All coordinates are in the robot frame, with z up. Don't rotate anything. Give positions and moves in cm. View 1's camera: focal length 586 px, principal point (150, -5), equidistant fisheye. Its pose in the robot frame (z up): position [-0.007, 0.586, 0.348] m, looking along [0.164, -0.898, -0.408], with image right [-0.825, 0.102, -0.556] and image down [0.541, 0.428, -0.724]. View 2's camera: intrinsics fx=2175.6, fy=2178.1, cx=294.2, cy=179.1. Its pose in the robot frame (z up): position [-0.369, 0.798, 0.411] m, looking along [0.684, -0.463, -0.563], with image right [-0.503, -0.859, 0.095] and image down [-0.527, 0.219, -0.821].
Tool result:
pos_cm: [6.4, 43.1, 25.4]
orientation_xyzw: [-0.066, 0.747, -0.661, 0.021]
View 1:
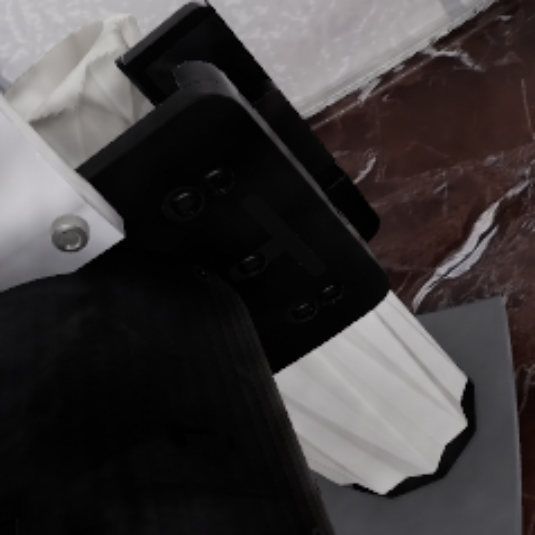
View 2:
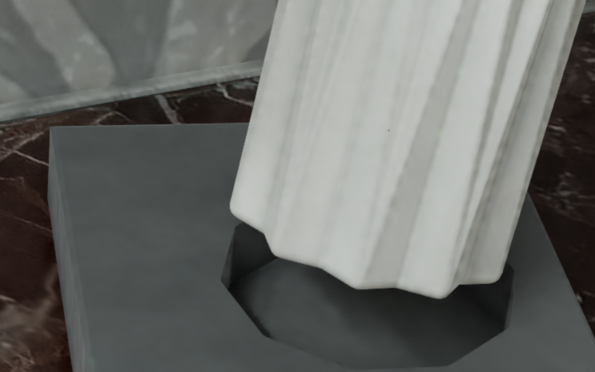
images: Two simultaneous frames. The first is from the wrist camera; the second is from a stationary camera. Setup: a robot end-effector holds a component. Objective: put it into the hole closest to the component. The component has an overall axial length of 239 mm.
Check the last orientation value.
[-0.066, 0.747, -0.661, 0.021]
